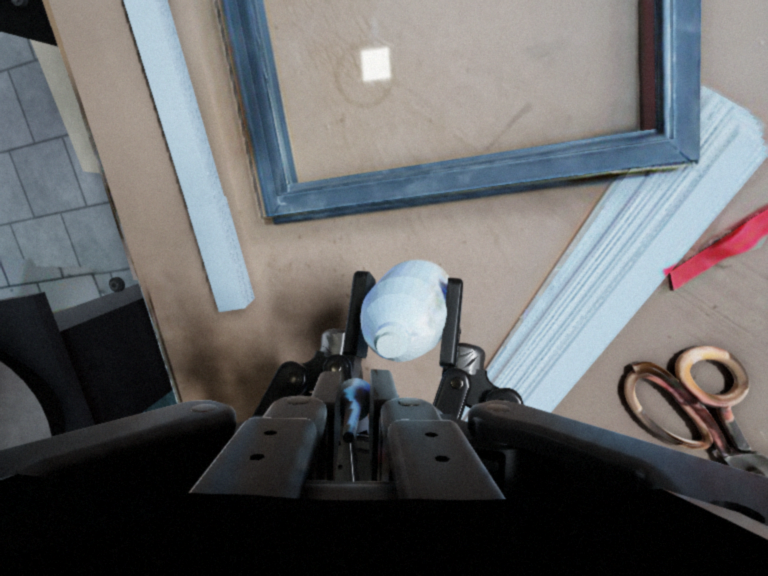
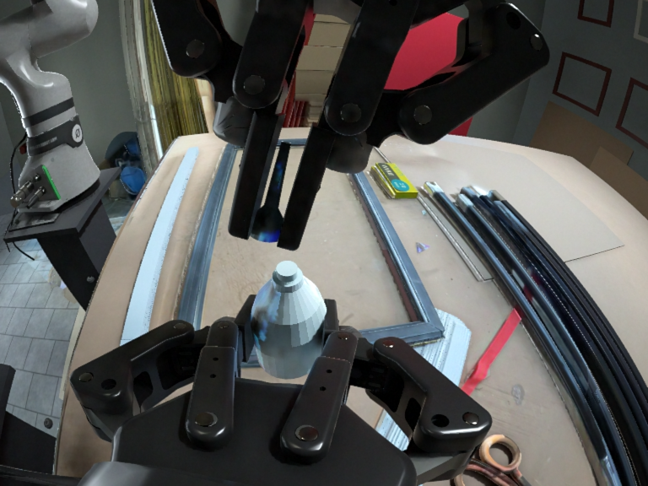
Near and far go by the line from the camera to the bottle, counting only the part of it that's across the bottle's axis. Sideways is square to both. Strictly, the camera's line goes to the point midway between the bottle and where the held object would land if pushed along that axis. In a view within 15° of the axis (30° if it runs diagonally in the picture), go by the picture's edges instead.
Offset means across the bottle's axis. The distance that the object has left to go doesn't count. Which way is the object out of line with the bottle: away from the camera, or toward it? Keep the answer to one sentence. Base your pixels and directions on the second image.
It is out of line toward the camera.

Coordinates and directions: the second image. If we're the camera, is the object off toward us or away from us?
toward us

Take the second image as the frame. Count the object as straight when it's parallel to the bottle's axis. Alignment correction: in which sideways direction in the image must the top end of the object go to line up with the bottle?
Left

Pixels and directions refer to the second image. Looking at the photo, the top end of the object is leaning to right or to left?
right

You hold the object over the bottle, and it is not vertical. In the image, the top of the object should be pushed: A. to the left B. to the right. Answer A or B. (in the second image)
A

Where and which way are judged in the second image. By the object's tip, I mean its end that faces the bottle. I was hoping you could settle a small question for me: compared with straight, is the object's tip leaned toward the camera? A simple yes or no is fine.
Yes

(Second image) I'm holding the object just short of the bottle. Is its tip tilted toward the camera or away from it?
Toward the camera.

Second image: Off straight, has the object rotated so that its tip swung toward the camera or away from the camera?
Toward the camera

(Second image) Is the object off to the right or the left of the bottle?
It's off to the left.

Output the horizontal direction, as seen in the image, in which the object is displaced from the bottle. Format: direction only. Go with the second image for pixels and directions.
left

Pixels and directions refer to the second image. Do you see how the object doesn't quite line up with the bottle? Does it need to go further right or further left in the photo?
It needs to go further right.
